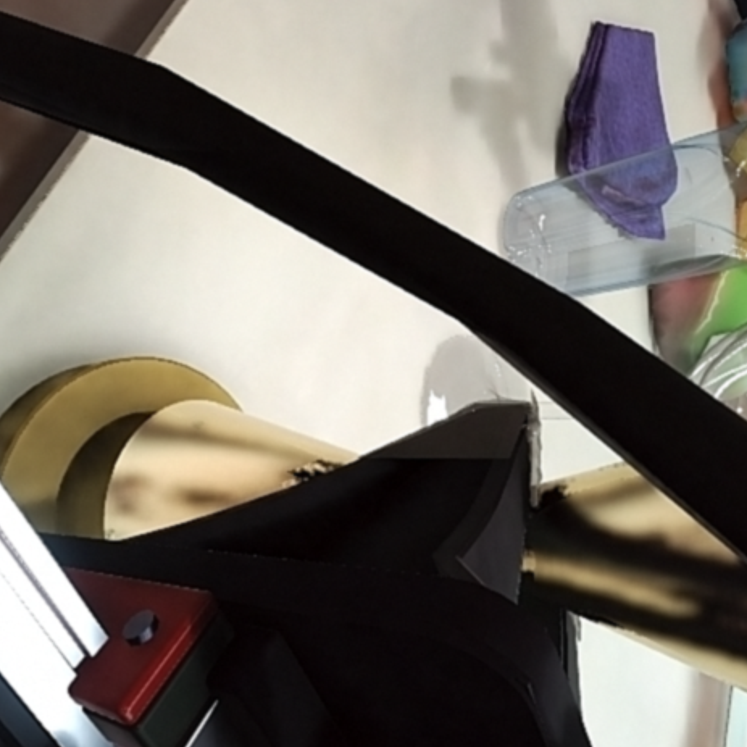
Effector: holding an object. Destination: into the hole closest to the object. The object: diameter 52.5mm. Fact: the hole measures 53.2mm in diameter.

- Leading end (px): (201, 511)
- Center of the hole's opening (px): (152, 511)
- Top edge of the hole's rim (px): (172, 413)
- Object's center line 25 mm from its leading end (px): (279, 517)
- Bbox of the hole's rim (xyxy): [54, 411, 232, 613]
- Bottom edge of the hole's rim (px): (131, 614)
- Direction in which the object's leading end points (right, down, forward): [-0.74, 0.06, 0.67]
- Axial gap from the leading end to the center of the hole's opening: 25 mm
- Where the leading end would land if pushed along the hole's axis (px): (148, 502)
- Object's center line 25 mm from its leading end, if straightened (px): (270, 522)
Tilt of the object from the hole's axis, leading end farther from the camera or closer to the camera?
Closer
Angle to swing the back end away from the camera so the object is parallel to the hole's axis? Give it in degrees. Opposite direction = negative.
-5
